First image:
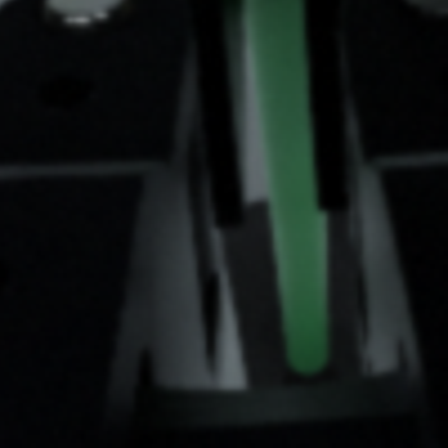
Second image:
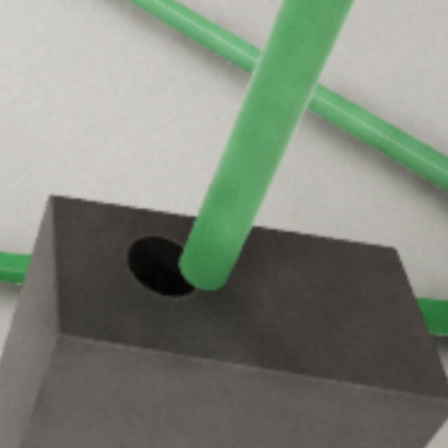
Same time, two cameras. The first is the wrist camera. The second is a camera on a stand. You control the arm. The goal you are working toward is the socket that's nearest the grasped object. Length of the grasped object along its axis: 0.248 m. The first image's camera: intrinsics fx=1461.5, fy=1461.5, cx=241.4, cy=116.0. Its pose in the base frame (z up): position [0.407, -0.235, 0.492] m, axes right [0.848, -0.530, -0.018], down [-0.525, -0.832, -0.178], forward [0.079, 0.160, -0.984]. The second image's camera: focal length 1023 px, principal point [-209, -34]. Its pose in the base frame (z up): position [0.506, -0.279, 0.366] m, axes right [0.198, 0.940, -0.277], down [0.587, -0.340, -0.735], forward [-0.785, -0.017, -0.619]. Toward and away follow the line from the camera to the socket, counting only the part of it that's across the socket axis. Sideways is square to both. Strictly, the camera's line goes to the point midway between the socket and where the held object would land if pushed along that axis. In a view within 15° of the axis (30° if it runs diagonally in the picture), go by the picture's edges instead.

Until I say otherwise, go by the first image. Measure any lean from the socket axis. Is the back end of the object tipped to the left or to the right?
right
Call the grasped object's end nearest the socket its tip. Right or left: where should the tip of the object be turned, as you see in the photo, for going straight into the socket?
right
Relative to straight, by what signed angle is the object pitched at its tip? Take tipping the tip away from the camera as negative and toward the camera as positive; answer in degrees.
-6°
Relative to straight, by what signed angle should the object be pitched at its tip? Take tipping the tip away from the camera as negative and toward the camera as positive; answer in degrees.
+6°
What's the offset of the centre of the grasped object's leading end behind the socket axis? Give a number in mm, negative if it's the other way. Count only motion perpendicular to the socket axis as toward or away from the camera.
5.6
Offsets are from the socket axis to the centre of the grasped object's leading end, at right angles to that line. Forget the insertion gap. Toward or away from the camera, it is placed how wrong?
Too far away from the camera
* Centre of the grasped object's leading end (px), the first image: [307, 354]
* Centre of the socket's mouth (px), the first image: [311, 387]
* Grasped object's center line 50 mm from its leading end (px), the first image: [300, 276]
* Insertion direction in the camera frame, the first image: [0.19, 0.45, 0.87]
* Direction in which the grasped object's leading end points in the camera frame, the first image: [0.06, 0.40, 0.91]
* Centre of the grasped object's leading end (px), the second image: [203, 268]
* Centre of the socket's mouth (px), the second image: [163, 265]
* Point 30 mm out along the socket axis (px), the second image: [216, 139]
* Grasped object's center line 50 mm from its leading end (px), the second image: [288, 65]
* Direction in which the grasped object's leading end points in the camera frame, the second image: [0.05, 0.74, 0.67]
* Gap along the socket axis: 1.5 mm
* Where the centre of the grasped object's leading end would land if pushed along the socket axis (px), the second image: [200, 274]
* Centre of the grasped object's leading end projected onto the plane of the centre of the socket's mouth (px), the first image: [308, 356]
